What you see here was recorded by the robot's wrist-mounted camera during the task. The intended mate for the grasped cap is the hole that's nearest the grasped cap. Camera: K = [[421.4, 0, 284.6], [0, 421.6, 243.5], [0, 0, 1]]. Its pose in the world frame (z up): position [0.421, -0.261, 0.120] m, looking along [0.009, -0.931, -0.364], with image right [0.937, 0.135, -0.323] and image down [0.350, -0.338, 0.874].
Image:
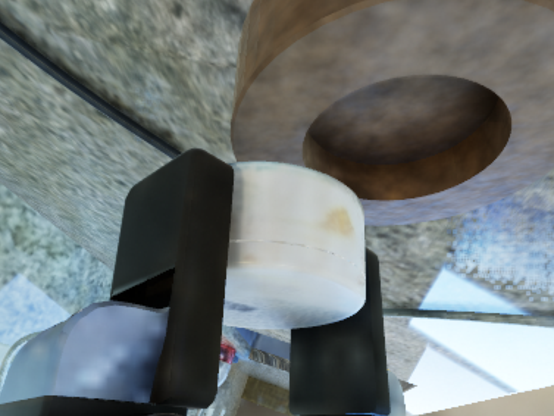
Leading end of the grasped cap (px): (266, 218)
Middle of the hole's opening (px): (401, 151)
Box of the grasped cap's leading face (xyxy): [167, 160, 363, 257]
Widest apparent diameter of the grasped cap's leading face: 196 px
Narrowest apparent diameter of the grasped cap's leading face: 96 px
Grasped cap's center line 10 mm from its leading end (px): (263, 262)
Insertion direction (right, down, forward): [0.03, -0.91, 0.41]
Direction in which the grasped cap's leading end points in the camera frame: [0.03, -0.90, 0.43]
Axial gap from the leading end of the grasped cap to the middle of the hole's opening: 15.9 mm
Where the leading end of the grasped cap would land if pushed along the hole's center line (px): (269, 156)

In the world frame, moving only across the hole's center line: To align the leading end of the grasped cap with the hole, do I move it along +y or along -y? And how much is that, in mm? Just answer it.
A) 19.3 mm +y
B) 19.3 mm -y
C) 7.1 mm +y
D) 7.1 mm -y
C

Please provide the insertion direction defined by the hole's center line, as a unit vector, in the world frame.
[-0.29, -0.07, -0.95]

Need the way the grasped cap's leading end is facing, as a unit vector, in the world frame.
[-0.29, -0.09, -0.95]

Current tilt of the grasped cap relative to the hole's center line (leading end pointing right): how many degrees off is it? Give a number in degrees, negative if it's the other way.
-0.2

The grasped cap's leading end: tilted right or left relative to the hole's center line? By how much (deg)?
0.2° left
